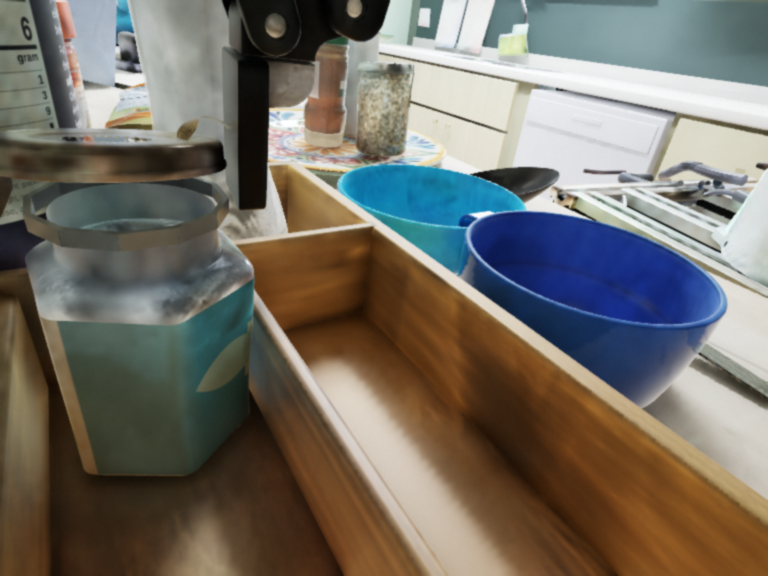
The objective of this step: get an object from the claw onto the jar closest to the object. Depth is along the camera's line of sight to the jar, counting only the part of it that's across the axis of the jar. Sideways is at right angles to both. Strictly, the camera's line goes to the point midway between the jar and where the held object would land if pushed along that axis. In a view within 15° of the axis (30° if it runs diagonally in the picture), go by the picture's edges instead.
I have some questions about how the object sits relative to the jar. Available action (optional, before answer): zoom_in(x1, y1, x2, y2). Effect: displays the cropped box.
zoom_in(0, 0, 330, 330)
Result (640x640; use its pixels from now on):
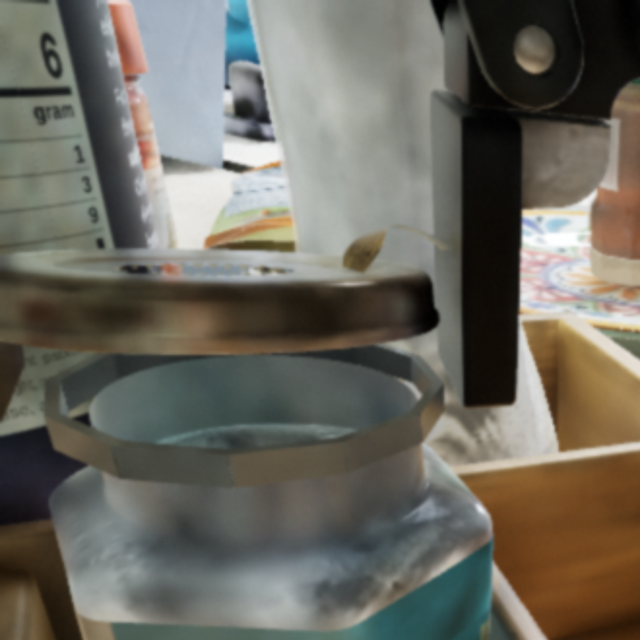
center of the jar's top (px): (257, 381)
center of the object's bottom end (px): (229, 322)
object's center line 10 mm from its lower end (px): (215, 237)
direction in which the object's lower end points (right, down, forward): [-0.06, 0.93, 0.37]
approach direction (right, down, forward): [-0.12, 0.86, 0.50]
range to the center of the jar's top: 12.8 cm
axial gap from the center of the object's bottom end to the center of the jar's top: 6.1 mm
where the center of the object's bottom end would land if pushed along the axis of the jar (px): (237, 369)
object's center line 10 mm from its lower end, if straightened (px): (214, 239)
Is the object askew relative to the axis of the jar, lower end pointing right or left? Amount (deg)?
left, 1 deg
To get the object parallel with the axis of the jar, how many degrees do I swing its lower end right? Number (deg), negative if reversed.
1
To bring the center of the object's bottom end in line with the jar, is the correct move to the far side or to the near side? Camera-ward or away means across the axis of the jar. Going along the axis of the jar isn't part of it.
near side
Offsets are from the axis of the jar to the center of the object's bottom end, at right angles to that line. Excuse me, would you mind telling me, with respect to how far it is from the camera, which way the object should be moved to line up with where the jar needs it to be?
Nearer the camera
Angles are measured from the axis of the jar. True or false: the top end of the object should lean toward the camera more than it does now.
True
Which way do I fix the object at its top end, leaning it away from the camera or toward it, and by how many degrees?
Toward the camera, 9°
